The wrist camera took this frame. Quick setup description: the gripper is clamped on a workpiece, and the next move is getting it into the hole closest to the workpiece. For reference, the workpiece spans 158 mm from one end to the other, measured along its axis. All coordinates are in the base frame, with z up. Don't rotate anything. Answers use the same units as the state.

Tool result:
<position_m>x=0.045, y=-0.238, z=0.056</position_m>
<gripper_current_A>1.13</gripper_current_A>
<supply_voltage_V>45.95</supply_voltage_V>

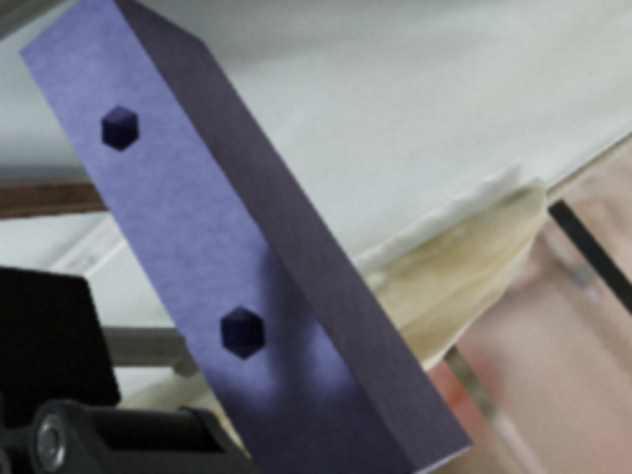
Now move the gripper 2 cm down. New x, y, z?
x=0.045, y=-0.238, z=0.036
